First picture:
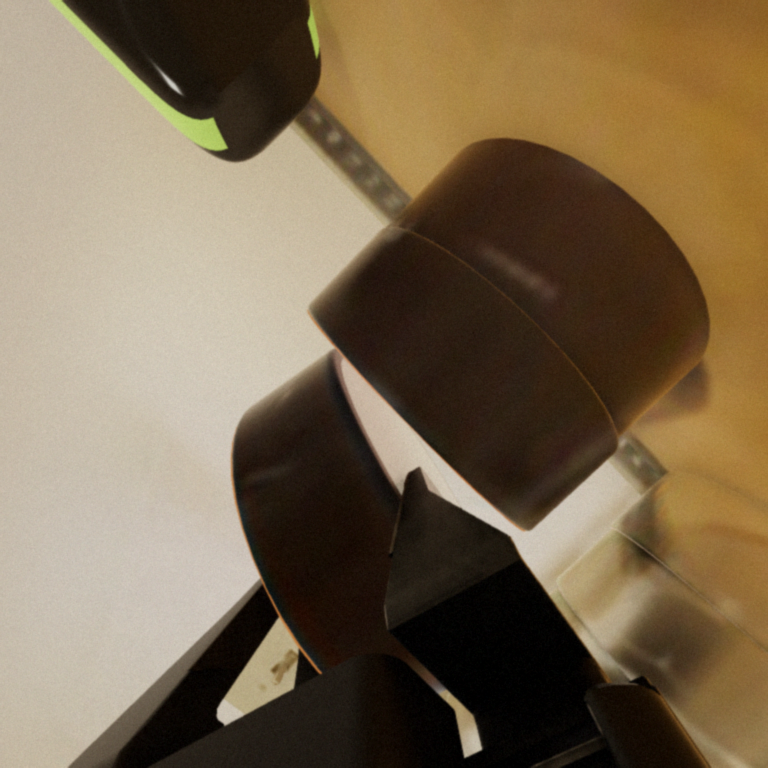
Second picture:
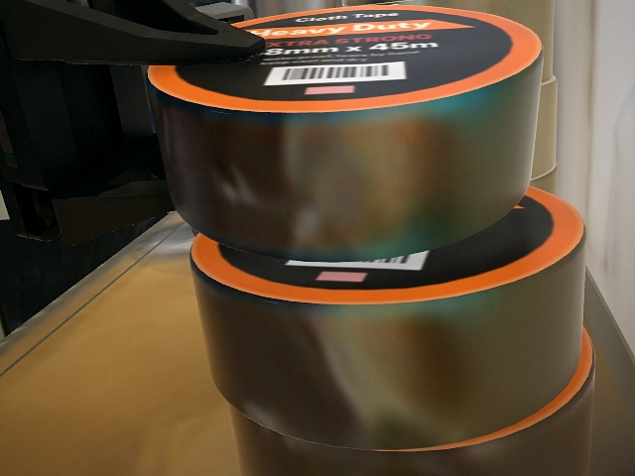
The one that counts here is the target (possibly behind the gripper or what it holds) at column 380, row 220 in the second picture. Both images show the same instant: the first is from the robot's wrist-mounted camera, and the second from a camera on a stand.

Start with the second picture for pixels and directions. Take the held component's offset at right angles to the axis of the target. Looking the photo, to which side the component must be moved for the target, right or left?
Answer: Right

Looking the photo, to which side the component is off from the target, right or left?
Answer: Left

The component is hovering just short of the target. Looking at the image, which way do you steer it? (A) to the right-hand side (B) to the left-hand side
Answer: A

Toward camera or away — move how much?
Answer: 21.4 mm toward the camera.

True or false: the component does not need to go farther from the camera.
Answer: True

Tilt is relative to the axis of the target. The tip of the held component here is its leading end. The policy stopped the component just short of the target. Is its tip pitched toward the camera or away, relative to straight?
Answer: Its tip is pitched away from the camera.

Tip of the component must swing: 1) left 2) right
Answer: 2

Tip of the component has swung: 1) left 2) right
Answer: 1

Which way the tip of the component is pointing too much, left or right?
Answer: It points too much to the left.
